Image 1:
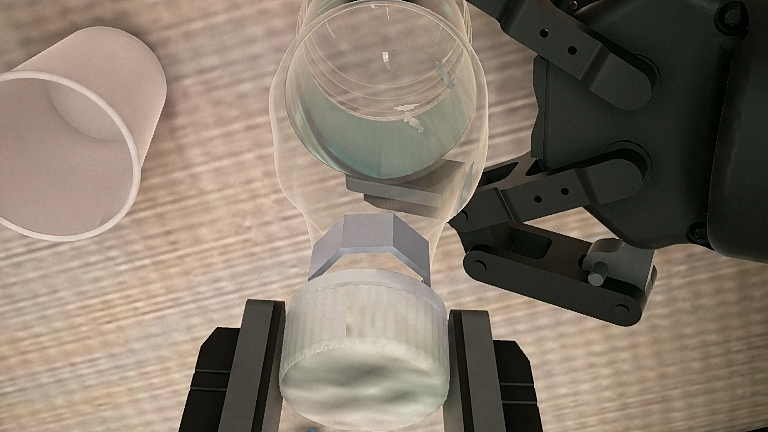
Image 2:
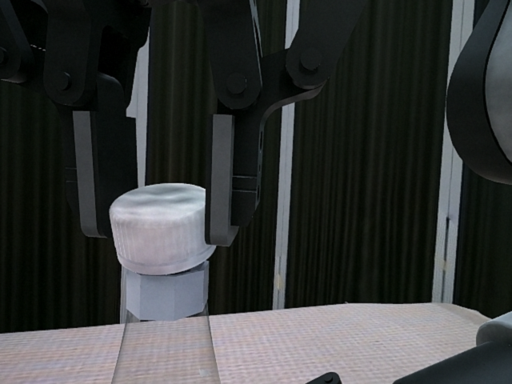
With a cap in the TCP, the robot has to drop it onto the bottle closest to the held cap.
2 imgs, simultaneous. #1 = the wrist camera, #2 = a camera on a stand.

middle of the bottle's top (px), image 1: (370, 299)
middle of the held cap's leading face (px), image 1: (366, 317)
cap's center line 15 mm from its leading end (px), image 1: (364, 384)
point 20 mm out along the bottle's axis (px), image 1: (367, 362)
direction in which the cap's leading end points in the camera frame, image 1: [0.02, -0.75, 0.66]
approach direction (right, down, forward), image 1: [0.01, -0.49, 0.87]
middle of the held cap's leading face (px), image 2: (169, 245)
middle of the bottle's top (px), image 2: (170, 264)
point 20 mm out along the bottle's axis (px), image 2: (172, 204)
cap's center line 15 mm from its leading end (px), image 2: (164, 204)
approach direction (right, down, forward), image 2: [-0.04, 1.00, 0.04]
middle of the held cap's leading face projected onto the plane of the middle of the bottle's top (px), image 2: (168, 263)
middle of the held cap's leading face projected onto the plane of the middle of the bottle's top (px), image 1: (367, 299)
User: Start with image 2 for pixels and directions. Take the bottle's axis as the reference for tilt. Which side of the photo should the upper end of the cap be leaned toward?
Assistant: The right.
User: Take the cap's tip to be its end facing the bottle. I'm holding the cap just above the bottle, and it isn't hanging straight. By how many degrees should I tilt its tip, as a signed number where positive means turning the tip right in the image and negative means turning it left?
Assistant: -6°
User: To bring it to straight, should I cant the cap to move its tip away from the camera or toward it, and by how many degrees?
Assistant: Tip toward the camera, 18°
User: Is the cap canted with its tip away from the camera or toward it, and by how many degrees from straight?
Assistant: Tip away from the camera, 18°
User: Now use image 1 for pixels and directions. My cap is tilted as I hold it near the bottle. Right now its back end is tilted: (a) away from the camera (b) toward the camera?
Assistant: a
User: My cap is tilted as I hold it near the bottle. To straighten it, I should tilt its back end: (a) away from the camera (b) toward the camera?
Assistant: b
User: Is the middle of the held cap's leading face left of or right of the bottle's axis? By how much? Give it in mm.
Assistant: left, 0.6 mm
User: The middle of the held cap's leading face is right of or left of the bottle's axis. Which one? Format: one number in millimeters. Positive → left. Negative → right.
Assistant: 0.6
